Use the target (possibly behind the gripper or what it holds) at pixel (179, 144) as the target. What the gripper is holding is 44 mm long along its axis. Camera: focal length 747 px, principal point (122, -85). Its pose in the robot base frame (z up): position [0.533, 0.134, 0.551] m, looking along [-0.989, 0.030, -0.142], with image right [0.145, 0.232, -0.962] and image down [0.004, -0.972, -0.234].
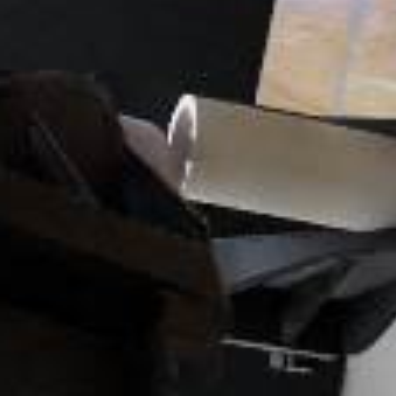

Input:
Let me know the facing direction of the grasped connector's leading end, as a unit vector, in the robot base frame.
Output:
[-0.40, -0.13, -0.91]
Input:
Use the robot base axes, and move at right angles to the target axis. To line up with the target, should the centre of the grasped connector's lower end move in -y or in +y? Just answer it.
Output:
+y
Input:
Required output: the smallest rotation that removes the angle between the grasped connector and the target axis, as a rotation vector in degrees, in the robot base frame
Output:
[8, -24, 0]
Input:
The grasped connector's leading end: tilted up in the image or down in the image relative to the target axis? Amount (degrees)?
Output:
down, 1°
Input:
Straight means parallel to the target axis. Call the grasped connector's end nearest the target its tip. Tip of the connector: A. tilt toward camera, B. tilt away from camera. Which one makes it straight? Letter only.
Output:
A
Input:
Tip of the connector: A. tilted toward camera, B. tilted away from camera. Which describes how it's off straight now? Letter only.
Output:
B
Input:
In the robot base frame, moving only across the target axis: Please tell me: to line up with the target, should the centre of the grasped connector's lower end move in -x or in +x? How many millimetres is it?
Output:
Unclear from this view: probably between 7.0 mm -x and 4.0 mm +x. A closer look or another angle would help.
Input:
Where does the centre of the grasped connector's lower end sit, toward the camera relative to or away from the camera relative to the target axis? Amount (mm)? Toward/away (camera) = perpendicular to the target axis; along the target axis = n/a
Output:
Hard to tell from this view: somewhere between 12.0 mm toward and 3.0 mm away. I'd look again from closer, or from another side.
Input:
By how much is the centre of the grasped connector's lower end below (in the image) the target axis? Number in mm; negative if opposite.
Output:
12.9
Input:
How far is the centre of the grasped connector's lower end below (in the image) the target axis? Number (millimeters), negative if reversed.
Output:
12.9
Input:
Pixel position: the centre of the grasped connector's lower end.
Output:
(135, 187)
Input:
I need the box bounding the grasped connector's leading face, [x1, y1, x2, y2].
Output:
[97, 122, 177, 256]
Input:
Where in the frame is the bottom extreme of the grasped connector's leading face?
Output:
(122, 255)
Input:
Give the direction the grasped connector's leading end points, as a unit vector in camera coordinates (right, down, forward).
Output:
[0.78, 0.34, 0.52]
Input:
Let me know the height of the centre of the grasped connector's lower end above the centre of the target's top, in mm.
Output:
10.3 mm
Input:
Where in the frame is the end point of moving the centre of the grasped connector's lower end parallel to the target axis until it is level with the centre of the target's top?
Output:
(172, 194)
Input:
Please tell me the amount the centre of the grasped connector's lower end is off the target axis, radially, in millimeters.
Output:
12.9 mm
